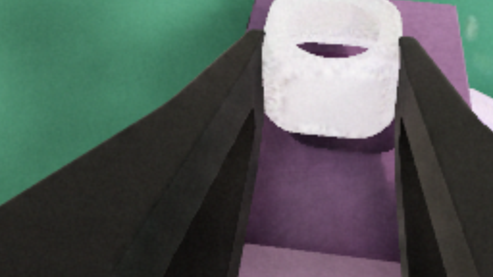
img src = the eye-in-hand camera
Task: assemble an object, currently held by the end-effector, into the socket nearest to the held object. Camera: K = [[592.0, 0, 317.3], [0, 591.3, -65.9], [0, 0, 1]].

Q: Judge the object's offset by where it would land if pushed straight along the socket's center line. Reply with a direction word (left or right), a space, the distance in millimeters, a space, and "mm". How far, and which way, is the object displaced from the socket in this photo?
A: left 3 mm
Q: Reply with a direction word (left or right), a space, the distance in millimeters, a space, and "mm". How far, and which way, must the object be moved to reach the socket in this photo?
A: right 3 mm
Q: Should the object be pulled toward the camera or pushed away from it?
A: pushed
